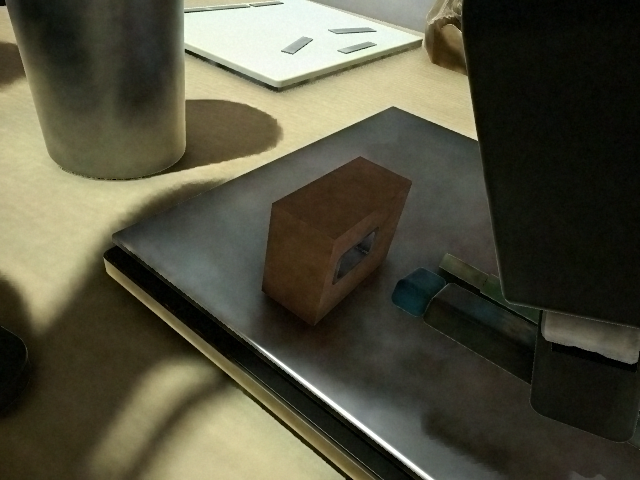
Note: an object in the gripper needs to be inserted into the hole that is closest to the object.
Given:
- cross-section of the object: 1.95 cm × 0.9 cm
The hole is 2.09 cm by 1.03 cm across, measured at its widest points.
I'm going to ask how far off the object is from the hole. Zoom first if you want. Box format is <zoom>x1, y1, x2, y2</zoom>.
<zoom>270, 160, 590, 480</zoom>
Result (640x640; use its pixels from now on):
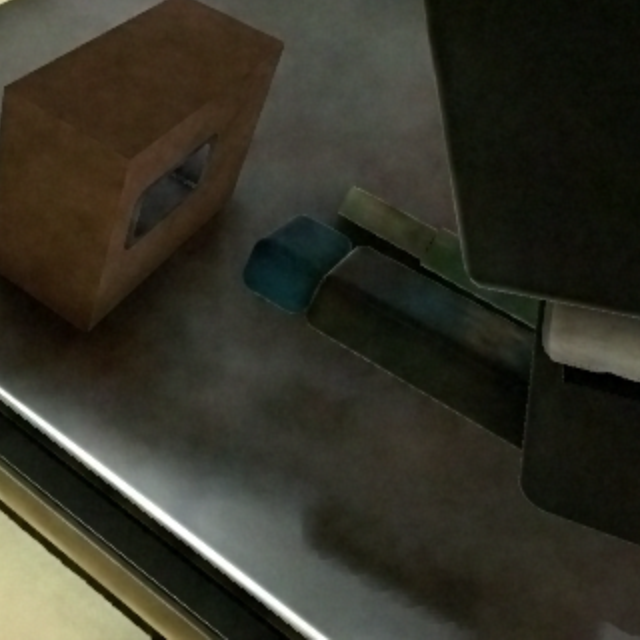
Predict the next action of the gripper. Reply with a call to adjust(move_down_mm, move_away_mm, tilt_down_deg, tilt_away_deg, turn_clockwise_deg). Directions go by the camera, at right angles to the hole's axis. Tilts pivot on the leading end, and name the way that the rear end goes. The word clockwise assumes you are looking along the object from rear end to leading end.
adjust(0.1, -0.2, 1, 2, -16)
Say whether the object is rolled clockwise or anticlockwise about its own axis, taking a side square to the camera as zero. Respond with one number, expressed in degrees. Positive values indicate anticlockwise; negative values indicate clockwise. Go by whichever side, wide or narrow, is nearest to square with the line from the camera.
24
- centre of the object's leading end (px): (267, 244)
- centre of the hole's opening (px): (173, 189)
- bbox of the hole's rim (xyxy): [131, 139, 212, 242]
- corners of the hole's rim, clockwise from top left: (144, 194), (212, 139), (197, 185), (131, 242)
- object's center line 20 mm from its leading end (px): (385, 310)
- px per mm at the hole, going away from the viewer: 1.8
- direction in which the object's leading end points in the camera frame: [-0.79, -0.45, 0.41]
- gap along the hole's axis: 17.8 mm
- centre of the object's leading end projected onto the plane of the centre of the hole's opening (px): (173, 189)
